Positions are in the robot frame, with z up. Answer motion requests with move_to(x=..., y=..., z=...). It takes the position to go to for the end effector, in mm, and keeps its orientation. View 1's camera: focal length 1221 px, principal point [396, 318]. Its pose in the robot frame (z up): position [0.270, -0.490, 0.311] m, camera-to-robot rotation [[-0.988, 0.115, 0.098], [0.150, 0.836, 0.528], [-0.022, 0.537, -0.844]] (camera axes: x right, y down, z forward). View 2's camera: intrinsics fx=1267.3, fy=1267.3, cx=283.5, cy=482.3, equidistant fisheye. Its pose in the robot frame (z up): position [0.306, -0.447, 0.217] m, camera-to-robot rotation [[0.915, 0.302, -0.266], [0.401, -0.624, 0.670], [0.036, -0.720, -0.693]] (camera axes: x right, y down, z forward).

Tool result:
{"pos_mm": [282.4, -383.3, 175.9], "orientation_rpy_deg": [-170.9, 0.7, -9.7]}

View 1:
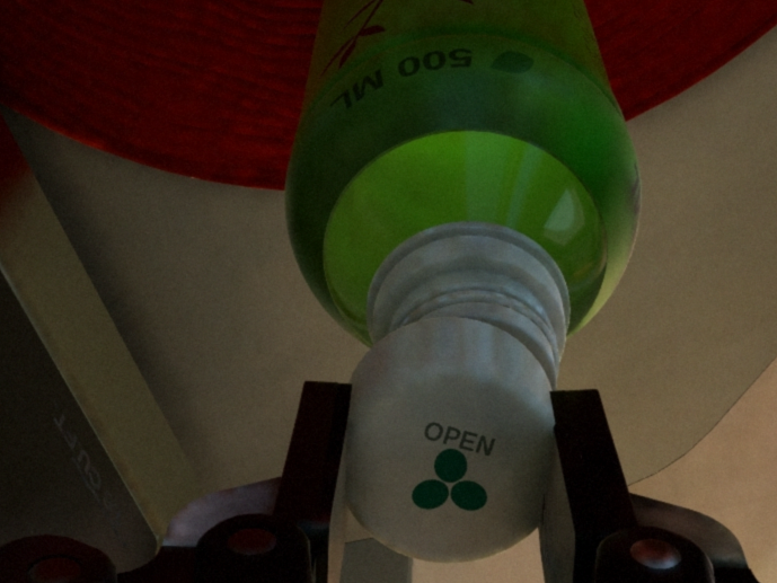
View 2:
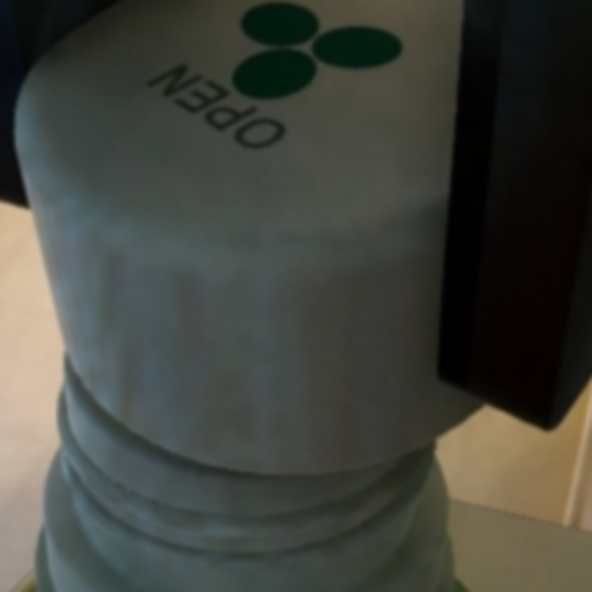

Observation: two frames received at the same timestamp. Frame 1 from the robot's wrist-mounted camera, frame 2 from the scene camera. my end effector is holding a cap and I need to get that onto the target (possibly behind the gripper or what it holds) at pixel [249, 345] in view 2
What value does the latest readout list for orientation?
[-170.9, 0.7, -9.7]
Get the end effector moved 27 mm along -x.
move_to(x=255.4, y=-383.3, z=175.9)
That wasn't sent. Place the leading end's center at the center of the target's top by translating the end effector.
move_to(x=279.0, y=-383.0, z=170.5)
